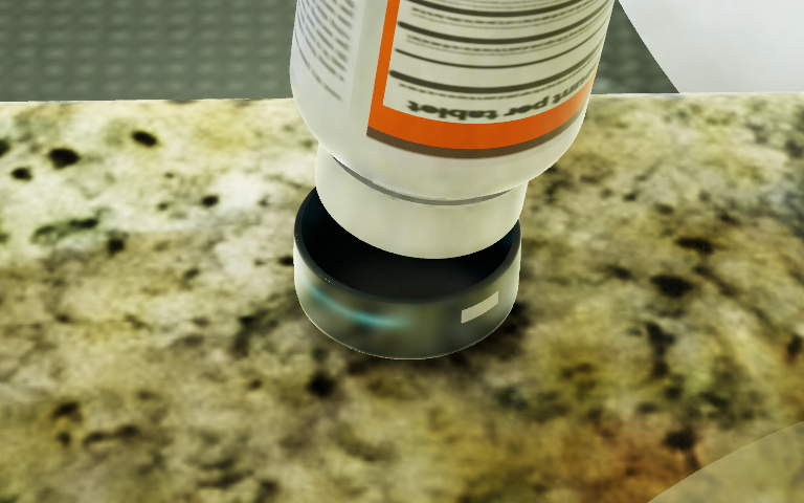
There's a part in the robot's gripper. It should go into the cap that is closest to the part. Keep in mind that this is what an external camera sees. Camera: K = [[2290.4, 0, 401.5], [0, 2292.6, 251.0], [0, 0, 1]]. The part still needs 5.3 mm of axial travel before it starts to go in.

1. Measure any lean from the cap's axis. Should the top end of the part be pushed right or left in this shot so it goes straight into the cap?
Left.
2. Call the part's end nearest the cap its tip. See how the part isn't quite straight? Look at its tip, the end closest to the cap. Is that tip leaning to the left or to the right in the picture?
Left
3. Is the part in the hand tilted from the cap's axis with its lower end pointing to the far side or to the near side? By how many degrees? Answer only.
3° to the far side
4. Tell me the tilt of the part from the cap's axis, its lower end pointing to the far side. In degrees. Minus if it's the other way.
3
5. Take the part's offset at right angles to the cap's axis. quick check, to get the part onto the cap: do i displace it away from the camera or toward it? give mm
toward the camera, 5.4 mm
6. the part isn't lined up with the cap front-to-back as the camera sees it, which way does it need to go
forward, toward the camera
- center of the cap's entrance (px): (407, 226)
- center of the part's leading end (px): (419, 183)
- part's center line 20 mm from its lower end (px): (435, 97)
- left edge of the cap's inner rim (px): (300, 224)
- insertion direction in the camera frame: [-0.02, 0.75, 0.66]
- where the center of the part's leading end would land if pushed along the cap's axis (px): (418, 206)
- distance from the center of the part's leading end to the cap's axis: 5.8 mm
